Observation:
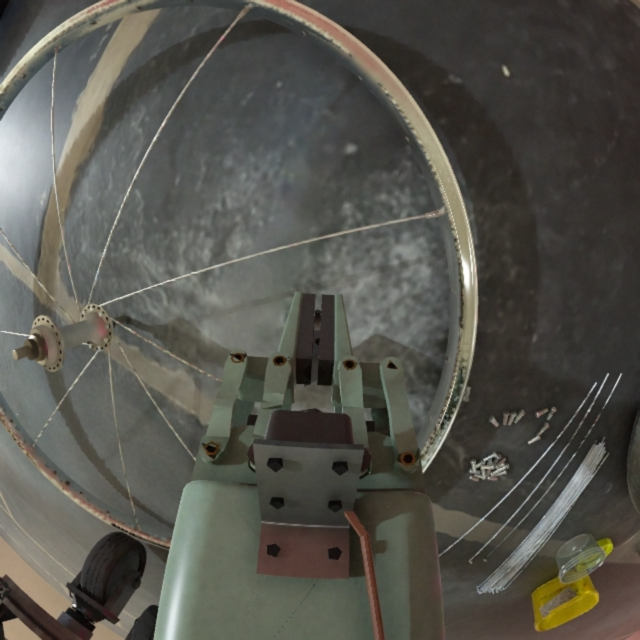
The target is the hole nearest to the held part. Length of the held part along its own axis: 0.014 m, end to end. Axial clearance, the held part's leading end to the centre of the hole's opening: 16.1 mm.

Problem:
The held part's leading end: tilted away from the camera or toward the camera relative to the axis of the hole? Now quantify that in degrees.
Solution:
0°

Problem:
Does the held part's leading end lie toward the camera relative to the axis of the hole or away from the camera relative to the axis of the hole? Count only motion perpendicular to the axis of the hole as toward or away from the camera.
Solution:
Toward

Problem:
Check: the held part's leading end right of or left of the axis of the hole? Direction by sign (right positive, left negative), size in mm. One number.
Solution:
-2.8

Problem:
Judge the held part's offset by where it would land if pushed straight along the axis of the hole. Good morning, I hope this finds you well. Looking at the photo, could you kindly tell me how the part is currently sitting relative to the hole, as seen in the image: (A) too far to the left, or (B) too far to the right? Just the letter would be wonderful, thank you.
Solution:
A
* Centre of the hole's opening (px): [319, 341]
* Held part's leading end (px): [316, 327]
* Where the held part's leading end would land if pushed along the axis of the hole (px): [315, 345]
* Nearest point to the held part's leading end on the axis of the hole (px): [321, 324]
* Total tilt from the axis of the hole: 1°
